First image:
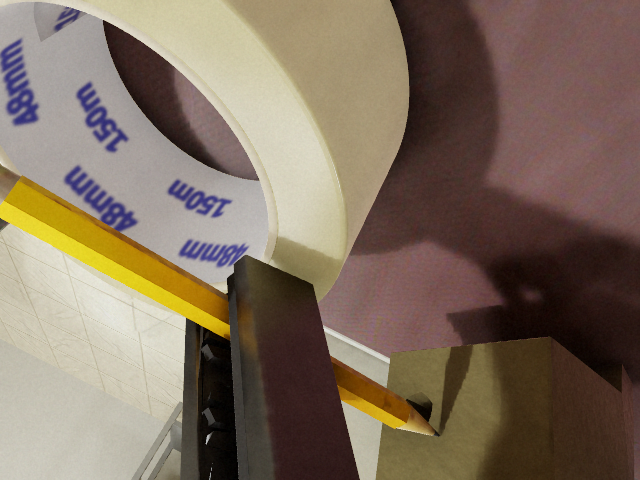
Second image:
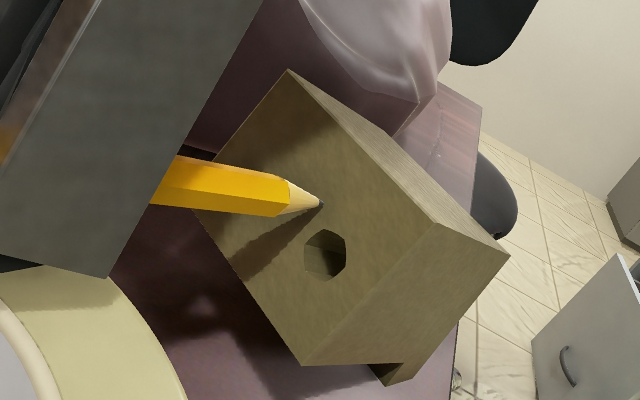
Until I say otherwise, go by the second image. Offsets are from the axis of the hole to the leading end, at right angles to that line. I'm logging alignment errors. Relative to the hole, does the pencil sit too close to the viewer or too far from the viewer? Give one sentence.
It sits too far from the viewer.

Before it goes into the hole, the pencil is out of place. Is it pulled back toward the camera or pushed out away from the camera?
Pushed out

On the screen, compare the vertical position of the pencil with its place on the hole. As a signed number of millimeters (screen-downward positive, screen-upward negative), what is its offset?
-9.9 mm

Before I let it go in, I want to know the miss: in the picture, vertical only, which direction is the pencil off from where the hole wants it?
Up

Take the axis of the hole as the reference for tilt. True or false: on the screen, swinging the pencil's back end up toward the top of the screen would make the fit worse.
False

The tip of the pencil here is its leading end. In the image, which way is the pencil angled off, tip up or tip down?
Tip up

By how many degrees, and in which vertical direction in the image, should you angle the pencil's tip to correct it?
6° down
